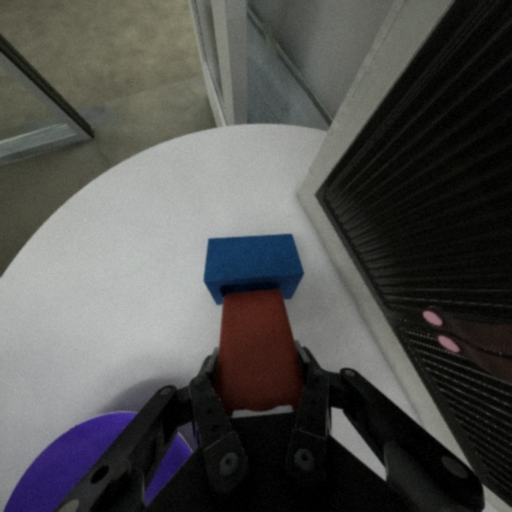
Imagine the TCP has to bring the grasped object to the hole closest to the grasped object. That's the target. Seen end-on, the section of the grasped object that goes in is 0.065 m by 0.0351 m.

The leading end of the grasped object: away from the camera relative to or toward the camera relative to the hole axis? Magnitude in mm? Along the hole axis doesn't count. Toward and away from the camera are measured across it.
Unclear from this view: somewhere between 3.0 mm away and 15.0 mm away. A closer look or another angle would help.
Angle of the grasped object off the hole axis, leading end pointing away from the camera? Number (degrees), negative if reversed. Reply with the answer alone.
+14
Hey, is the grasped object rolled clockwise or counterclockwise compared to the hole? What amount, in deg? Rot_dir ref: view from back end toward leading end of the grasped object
counterclockwise, 1°
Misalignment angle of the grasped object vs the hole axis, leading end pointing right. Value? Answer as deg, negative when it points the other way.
0
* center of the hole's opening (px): [250, 290]
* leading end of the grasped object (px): [252, 297]
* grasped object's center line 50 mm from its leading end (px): [256, 343]
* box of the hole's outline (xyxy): [218, 280, 281, 298]
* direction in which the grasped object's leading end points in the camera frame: [-0.08, -0.64, 0.76]
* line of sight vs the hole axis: 66°
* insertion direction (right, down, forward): [-0.09, -0.80, 0.59]
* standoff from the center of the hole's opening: 6.9 mm
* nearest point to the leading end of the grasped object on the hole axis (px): [250, 296]
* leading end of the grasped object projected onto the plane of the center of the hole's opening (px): [252, 292]
